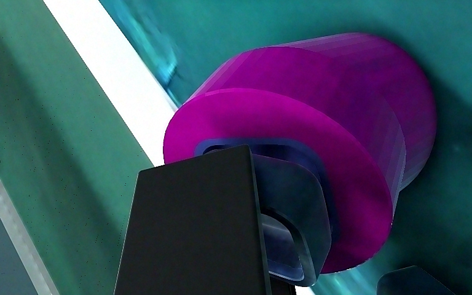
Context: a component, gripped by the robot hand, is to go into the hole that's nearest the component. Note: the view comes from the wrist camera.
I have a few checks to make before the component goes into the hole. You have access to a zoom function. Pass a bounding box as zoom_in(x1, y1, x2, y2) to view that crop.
zoom_in(150, 25, 420, 295)
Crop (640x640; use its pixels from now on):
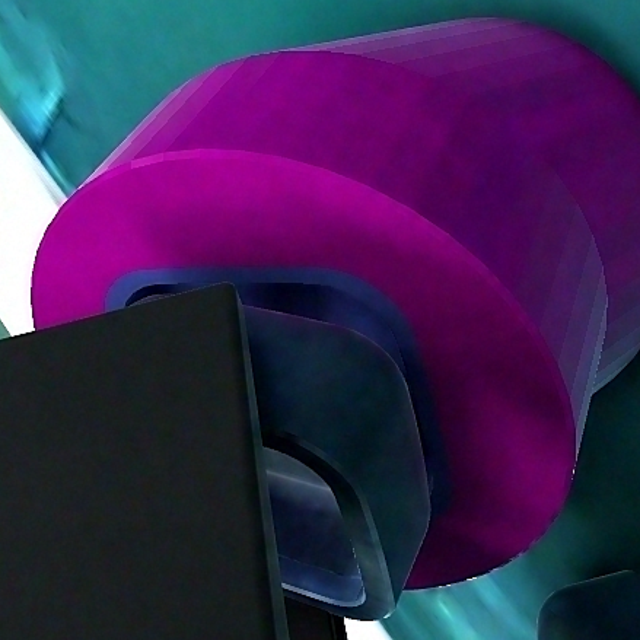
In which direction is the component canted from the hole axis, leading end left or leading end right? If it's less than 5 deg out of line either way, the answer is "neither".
neither
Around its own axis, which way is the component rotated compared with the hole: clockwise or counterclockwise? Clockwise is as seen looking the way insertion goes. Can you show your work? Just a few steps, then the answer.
Across its leading end, its midline runs from (184, 362) to (417, 415)
Matched to the hole, that would run from (189, 373) to (414, 404)
So it's rolled about 7° clockwise
Final answer: clockwise
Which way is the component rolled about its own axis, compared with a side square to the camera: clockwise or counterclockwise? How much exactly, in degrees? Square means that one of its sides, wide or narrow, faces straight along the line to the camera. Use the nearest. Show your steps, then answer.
Across its leading end, its midline runs from (184, 362) to (417, 415)
Square to the camera, that would run from (179, 324) to (410, 452)
So it's rolled about 29° counterclockwise
Final answer: counterclockwise, 29 deg
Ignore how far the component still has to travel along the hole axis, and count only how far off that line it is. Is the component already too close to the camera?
Yes
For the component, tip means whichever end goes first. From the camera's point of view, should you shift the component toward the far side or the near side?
The far side
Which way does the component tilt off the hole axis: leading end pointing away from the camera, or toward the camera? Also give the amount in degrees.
toward, 10 deg
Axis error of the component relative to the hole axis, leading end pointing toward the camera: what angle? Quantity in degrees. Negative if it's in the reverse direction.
10
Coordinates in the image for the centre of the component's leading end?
(293, 387)
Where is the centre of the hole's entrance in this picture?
(274, 402)
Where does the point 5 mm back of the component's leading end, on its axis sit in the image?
(272, 424)
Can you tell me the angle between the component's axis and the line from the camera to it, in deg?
59 deg
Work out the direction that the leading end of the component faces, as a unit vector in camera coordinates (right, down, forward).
[0.46, -0.70, 0.55]
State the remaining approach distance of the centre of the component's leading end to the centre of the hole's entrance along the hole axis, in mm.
4.9 mm
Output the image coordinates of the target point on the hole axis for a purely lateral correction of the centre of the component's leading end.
(257, 432)
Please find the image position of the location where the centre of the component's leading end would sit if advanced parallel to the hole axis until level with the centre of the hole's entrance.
(309, 357)
